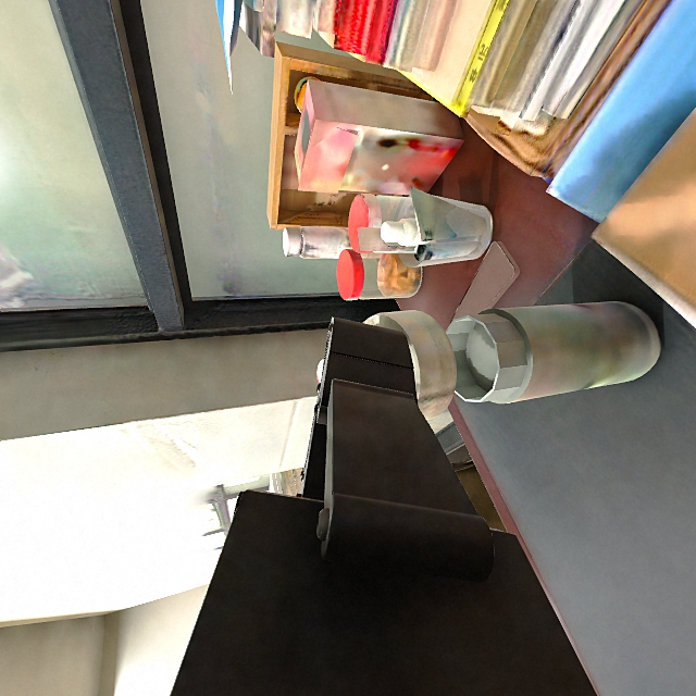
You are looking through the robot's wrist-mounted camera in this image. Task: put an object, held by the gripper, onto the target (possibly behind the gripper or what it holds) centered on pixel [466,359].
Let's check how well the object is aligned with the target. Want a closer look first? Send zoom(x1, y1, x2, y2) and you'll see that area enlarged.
zoom(350, 270, 600, 520)
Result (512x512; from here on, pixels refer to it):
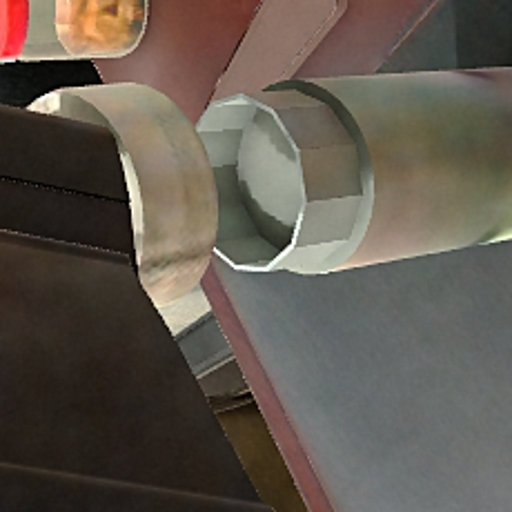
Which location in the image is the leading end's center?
(129, 195)
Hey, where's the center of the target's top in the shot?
(238, 183)
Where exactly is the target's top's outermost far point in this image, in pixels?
(186, 189)
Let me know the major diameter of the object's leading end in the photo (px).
227 px
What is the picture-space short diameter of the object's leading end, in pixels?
153 px
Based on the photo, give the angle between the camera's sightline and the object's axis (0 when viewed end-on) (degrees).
48°
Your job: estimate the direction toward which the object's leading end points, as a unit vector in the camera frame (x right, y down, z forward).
[0.85, -0.10, 0.52]
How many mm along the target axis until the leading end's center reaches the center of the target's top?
44 mm
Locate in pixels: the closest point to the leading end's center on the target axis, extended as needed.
(112, 198)
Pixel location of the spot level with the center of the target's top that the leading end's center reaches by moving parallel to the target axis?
(259, 180)
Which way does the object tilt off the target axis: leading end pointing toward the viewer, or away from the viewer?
Away
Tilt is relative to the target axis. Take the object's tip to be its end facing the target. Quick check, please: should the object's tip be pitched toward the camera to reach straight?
Yes
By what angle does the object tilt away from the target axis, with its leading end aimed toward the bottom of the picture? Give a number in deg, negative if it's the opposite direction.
-2
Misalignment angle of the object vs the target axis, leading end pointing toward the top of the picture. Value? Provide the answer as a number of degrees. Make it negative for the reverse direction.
2
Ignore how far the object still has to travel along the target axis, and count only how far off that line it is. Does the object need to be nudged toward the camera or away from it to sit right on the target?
Away from it
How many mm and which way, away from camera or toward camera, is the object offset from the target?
10 mm toward the camera.
